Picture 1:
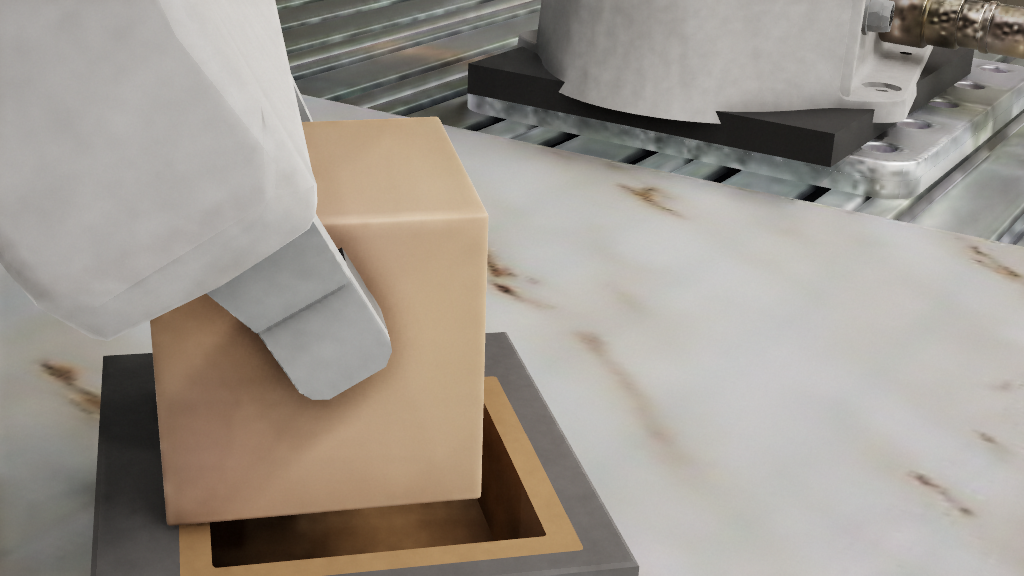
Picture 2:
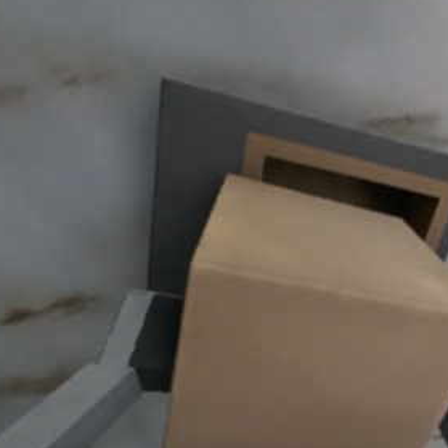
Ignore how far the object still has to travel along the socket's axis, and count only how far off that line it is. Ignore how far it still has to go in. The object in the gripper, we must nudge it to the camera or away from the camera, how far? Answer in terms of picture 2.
To the camera, 2.2 mm.
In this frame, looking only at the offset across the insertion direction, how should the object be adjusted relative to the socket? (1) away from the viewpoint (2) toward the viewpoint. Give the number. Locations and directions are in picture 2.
2
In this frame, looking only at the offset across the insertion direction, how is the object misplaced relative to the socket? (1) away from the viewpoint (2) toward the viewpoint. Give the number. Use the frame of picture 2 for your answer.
1
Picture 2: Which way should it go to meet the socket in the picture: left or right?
Right
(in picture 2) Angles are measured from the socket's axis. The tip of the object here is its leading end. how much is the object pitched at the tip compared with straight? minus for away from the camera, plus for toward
+1.8°
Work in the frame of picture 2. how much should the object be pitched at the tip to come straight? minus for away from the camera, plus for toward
-1.8°
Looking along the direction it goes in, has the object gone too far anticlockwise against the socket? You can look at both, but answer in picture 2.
No
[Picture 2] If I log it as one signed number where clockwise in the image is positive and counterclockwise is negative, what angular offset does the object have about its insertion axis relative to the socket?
2.2°
